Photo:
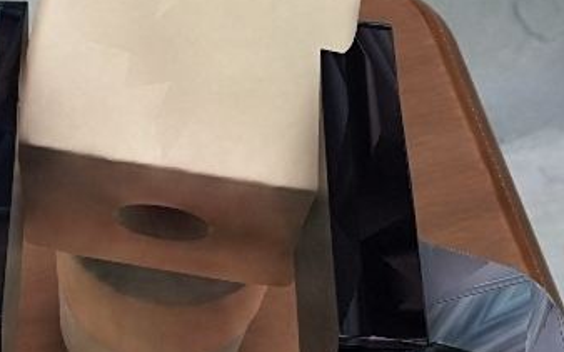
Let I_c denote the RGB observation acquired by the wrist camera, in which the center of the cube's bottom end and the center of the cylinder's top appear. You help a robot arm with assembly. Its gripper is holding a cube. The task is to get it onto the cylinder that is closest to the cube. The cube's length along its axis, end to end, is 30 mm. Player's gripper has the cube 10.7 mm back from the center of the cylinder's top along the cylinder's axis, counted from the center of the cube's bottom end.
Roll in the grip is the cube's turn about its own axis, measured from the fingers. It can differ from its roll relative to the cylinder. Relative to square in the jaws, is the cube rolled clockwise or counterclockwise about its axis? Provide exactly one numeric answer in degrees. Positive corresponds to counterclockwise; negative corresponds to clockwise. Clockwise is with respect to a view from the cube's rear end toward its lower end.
-8
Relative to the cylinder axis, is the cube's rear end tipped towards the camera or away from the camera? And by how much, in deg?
towards, 1 deg
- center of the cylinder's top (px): (173, 186)
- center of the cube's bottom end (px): (177, 152)
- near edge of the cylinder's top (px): (158, 304)
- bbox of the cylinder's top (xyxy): [50, 76, 295, 305]
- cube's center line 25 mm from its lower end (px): (191, 54)
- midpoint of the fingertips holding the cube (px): (167, 73)
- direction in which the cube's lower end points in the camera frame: [-0.03, 0.36, 0.93]
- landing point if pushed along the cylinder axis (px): (172, 188)
